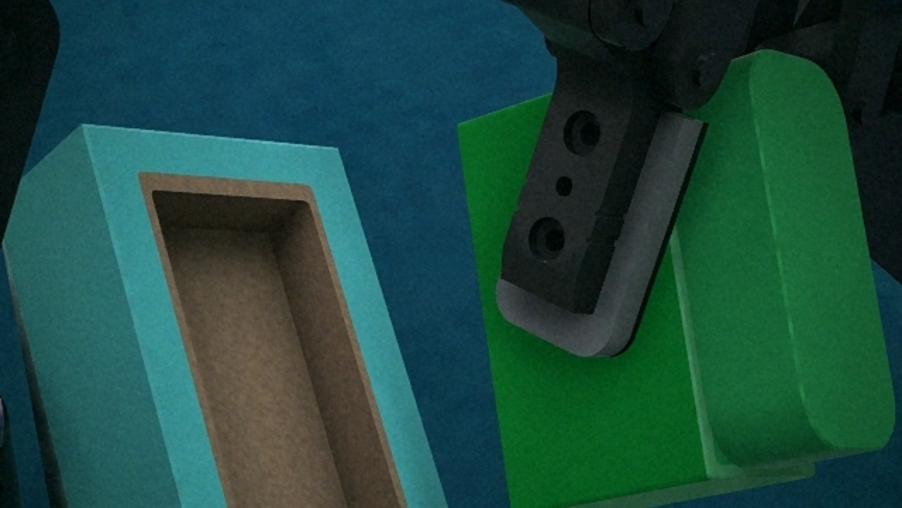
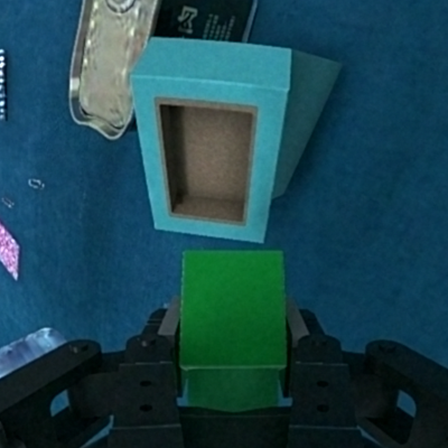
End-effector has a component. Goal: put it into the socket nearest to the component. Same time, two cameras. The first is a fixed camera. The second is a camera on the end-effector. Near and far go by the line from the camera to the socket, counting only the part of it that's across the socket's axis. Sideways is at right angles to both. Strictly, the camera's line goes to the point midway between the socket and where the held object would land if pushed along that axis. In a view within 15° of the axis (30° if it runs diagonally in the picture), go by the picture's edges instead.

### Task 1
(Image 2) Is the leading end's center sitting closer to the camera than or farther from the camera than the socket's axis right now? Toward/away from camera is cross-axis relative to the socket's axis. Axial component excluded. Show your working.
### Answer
Image 2: leading end at [232, 277], socket at [206, 169]
Image 1: leading end at [541, 321], socket at [281, 369]
Let g be the gap along the axis, d the offset away from image 2's camera, and s the offset to the right in image 2
s ≈ 18.3 mm
In image 2 it looks 36.7 mm out along the axis: 0.73 g + 0.68 d - 0.05 s = 36.7
In image 1 it looks 37.9 mm out along the axis: 0.71 g - 0.37 d + 0.59 s = 37.9
Solving: g = 43.0 mm, d = 9.2 mm
Final answer: farther

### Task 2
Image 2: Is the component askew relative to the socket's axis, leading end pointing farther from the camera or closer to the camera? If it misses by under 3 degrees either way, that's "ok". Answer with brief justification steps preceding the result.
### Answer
If it were straight, the component would be seen about 61° from end-on
It's seen about 74° from end-on
Its back end leans 74 - 61 = 13° farther from the camera, so its leading end points closer to the camera
Final answer: closer

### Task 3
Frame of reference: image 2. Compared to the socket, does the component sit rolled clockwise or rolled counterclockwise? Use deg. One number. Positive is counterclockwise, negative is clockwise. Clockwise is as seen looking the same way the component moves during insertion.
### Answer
1

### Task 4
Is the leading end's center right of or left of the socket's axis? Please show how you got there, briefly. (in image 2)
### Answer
Leading end at [232, 277], socket at [206, 169]
Gap along the axis ≈ 42.7 mm
Pushed straight in, it lands at [245, 192]
Its miss has a component of 43.1 px right
Scale that way ≈ 2.35 px/mm
Offset = 43.1 / 2.35 = 18.3 mm
Final answer: right

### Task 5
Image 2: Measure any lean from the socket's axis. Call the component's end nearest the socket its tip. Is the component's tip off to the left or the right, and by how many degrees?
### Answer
The left, 9°
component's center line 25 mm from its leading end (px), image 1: [672, 287]
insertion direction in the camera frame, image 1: [-0.63, 0.45, 0.63]
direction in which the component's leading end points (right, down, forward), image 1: [-0.77, 0.22, 0.59]
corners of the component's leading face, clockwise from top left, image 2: [183, 249], [283, 249], [266, 296], [198, 296]
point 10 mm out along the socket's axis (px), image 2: [201, 187]
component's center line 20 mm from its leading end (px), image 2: [232, 330]
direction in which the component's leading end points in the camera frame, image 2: [0.01, -0.92, 0.38]
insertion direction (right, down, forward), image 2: [0.14, -0.80, 0.58]
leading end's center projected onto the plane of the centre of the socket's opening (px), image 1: [376, 428]

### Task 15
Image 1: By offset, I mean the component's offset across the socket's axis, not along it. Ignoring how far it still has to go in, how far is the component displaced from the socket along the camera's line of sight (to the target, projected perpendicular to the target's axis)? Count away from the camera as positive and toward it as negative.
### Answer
+11.1 mm

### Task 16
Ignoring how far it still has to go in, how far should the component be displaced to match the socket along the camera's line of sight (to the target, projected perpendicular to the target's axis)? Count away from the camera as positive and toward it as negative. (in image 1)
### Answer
-11.1 mm
